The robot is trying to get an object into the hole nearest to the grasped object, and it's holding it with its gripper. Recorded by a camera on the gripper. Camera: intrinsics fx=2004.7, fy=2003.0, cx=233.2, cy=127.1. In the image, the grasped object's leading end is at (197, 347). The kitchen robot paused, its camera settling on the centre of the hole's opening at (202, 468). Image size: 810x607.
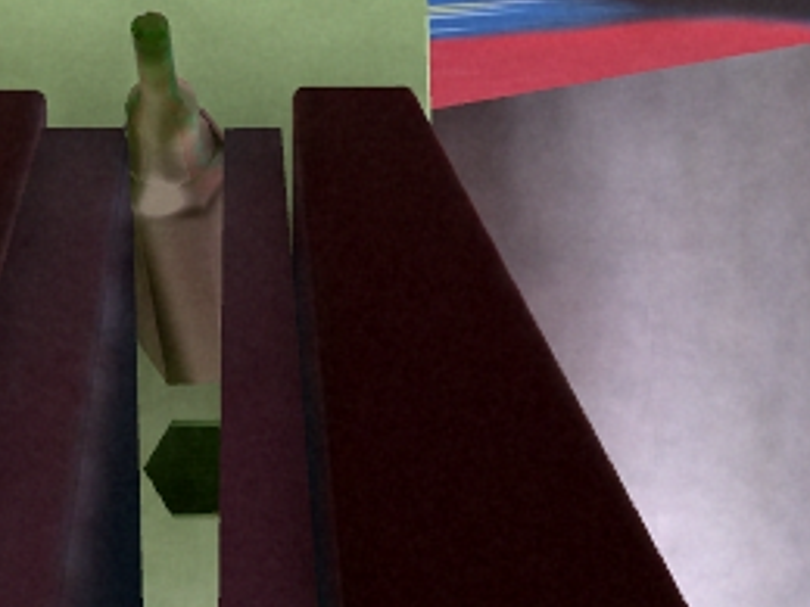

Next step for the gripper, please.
Tilt the object's tail end 6 deg to the right and 20 deg toward the bottom of the picture, pivoting on its leading end. Shift the object 1 mm to the right and 5 mm toward the bottom of the picture. Then guide it straight in.

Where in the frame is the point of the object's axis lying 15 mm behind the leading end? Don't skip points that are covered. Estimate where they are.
(172, 176)

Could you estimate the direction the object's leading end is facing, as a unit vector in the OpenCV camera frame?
[0.04, 0.49, 0.87]

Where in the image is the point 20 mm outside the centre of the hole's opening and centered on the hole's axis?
(221, 465)

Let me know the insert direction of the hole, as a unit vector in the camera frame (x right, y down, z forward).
[-0.06, 0.17, 0.98]

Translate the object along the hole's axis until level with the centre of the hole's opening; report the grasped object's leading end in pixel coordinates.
(177, 379)

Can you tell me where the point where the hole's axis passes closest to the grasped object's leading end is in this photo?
(231, 464)
